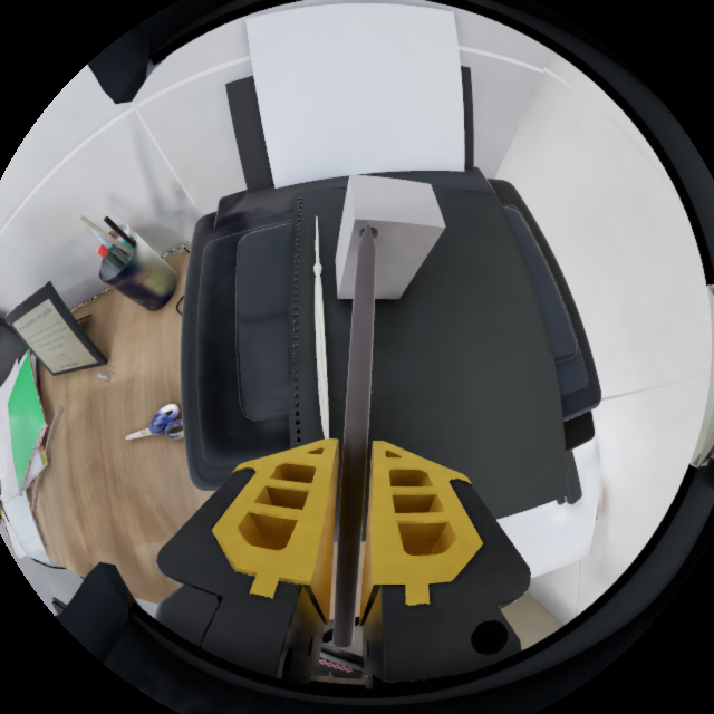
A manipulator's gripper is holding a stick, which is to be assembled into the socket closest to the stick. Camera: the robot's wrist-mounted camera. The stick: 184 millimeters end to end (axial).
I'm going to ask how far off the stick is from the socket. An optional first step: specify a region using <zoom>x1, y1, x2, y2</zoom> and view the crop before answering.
<zoom>300, 170, 420, 290</zoom>
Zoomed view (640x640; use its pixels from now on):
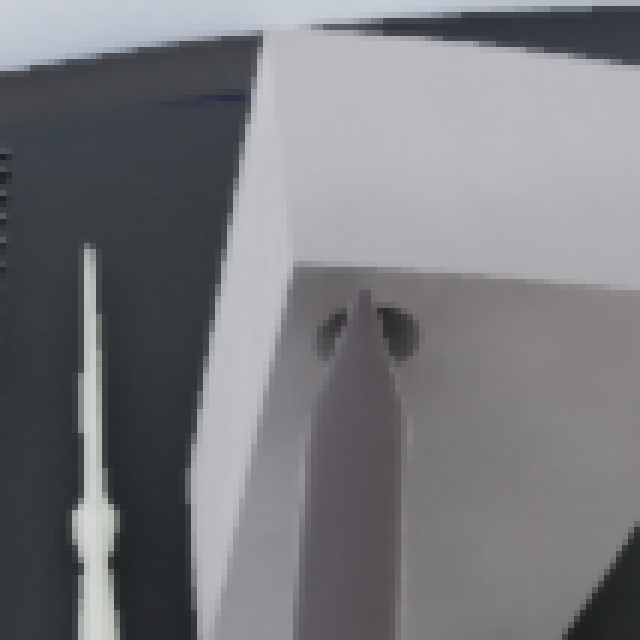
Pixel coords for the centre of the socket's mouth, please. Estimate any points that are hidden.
[367, 339]
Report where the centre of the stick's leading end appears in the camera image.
[364, 291]
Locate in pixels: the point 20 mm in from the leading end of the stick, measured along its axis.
[354, 474]
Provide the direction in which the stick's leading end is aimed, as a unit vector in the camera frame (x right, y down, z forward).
[0.06, -0.97, 0.25]
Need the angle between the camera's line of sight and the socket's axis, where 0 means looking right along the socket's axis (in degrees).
50 deg
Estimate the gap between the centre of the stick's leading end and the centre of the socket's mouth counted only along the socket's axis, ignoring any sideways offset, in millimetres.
1.6 mm
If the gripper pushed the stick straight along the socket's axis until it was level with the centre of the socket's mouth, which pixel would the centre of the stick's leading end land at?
[362, 277]
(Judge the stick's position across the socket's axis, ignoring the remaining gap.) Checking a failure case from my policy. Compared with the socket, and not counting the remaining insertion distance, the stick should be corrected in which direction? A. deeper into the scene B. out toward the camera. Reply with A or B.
A
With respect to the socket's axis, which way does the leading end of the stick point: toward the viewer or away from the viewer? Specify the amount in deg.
away, 1 deg
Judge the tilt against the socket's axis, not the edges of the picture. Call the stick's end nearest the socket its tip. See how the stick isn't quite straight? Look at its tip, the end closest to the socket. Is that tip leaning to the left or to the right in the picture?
Right
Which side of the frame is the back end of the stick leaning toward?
Left
